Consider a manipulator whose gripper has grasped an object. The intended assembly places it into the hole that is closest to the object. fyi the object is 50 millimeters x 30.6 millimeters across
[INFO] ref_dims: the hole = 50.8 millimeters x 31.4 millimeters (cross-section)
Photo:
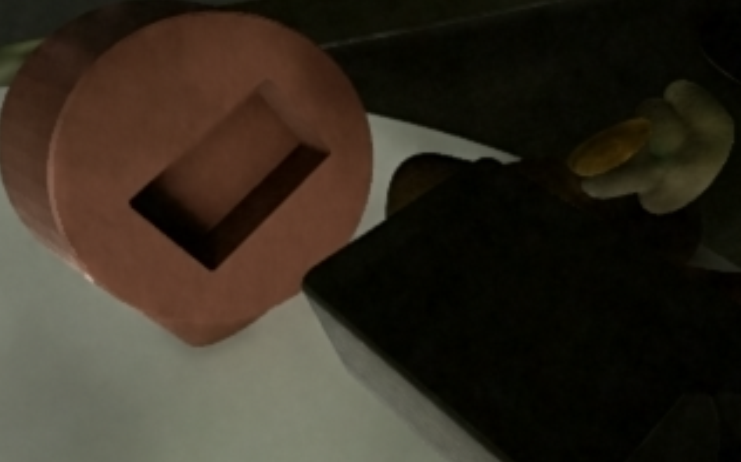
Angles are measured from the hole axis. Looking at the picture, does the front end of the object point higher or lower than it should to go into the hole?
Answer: higher
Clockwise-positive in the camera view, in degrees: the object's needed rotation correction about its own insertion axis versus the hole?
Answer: -12°
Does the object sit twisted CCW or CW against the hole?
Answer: It sits twisted 12° CW.
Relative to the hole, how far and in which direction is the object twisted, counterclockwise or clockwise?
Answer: It's twisted 12° clockwise.
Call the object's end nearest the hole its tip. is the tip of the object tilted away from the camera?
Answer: no
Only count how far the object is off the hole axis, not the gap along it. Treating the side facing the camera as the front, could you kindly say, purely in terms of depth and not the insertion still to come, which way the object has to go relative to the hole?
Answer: Toward the back
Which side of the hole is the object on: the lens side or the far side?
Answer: the lens side
